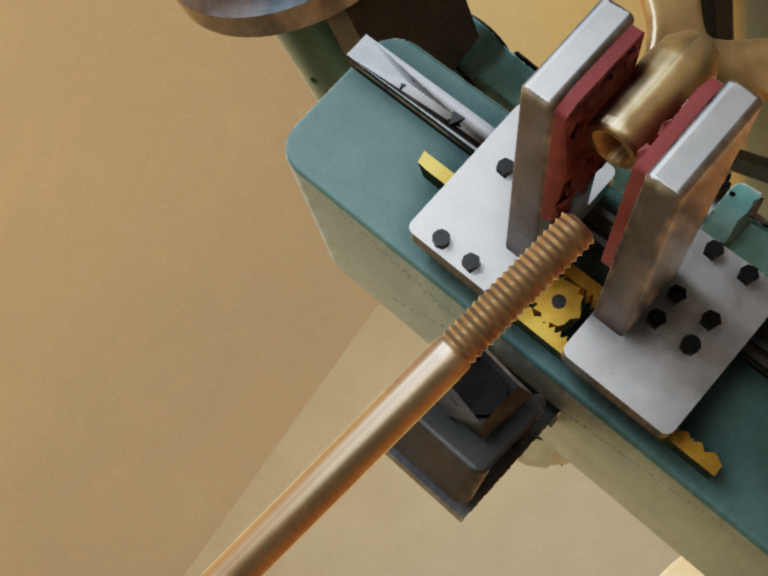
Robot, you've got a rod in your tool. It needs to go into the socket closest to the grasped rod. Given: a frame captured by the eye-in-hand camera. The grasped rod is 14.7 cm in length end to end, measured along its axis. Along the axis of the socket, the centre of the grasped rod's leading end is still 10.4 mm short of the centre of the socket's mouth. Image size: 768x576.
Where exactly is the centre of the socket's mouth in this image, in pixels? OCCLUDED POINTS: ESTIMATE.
[610, 147]
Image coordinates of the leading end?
[581, 223]
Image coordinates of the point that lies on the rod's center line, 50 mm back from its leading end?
[339, 466]
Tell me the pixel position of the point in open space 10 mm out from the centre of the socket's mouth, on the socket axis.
[566, 197]
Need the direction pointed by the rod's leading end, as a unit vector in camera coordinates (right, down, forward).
[0.70, -0.71, -0.08]
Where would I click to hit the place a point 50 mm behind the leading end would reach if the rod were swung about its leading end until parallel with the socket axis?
[347, 491]
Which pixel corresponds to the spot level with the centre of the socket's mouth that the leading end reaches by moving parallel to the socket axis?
[627, 172]
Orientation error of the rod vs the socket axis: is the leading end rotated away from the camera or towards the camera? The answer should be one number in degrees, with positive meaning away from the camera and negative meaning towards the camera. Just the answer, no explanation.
-12.9
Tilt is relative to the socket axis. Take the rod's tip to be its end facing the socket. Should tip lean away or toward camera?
away
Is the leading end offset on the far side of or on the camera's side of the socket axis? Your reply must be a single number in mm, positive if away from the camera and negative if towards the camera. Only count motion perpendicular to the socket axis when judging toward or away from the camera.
3
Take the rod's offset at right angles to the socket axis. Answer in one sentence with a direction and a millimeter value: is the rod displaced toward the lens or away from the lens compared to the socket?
It is displaced 3 mm away from the lens.
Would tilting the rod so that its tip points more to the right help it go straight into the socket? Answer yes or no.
no
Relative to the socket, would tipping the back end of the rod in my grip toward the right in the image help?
Yes
